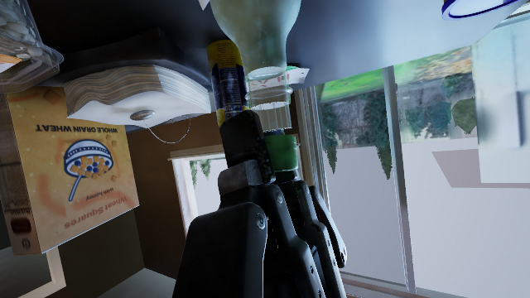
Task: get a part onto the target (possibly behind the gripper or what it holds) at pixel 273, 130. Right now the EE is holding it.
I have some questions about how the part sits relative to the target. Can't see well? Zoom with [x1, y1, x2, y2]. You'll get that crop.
[220, 110, 320, 210]
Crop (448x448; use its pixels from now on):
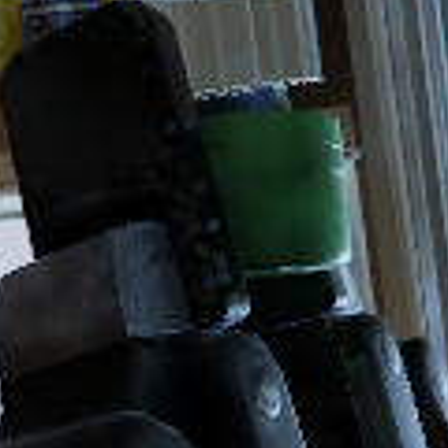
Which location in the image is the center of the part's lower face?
(233,134)
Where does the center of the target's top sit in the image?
(240,90)
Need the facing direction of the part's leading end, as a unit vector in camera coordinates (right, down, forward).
[-0.09, -0.98, 0.15]
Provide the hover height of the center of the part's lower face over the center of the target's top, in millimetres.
5.3
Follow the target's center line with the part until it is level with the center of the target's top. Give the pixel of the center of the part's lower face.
(227,91)
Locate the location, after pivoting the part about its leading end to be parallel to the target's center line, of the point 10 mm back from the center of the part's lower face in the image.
(244,214)
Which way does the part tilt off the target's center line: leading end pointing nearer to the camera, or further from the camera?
Further
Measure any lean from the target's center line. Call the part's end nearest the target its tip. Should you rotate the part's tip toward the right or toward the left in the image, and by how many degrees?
Toward the left, 2.0°
